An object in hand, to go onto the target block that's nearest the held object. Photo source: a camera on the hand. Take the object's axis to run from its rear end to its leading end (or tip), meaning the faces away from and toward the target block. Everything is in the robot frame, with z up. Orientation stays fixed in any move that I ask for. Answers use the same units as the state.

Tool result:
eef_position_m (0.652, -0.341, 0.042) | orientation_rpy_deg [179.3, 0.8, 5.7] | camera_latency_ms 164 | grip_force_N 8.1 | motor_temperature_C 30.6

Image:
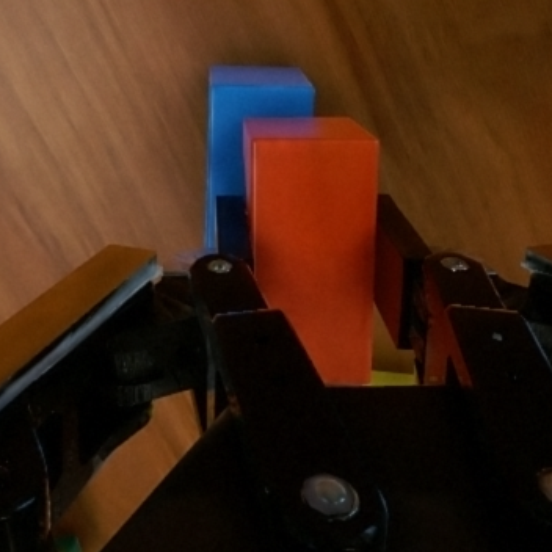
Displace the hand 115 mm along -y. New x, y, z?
(0.652, -0.456, 0.042)
